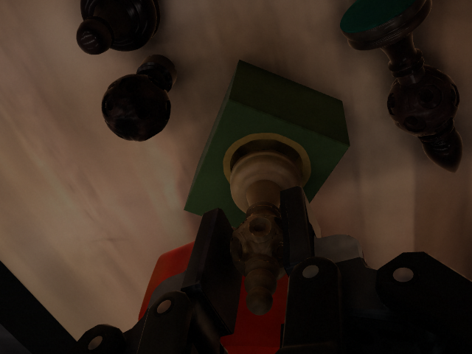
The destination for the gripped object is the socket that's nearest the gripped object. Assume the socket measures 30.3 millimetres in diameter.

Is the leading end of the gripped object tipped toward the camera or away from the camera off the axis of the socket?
Away
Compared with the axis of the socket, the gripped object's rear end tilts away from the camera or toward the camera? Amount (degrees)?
Toward, 10.1 degrees
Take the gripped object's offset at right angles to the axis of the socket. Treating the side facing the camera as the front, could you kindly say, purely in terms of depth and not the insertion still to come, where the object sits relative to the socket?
Behind it
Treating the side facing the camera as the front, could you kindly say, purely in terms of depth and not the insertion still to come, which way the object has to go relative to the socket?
Toward the front
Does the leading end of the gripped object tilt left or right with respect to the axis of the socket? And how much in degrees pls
Left, 0.5 degrees
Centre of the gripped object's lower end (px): (265, 179)
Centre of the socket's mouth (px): (266, 169)
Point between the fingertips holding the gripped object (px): (261, 221)
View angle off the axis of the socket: 38.5 degrees
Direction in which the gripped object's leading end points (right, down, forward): [0.10, -0.49, 0.86]
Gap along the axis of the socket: 3 mm
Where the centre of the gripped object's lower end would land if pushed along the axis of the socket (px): (266, 174)
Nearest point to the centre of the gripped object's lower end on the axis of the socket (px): (265, 174)
